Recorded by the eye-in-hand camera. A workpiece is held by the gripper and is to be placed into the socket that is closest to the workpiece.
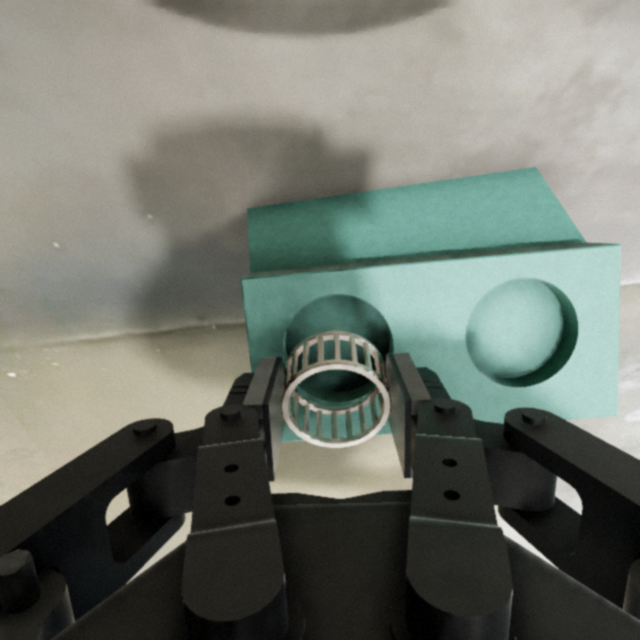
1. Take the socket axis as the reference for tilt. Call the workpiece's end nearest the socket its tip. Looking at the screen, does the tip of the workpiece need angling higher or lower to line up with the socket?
Lower

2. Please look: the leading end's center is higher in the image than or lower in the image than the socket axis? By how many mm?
6.2 mm lower
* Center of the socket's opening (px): (338, 349)
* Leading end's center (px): (334, 372)
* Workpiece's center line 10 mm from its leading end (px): (335, 391)
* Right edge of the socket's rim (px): (393, 349)
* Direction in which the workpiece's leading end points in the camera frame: [0.00, -0.51, 0.86]

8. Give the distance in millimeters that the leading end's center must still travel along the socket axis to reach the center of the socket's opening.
Hard to tell when looking along the axis: roughly 3 to 21 mm. A look from the side would help.
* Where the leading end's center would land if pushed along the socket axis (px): (334, 366)
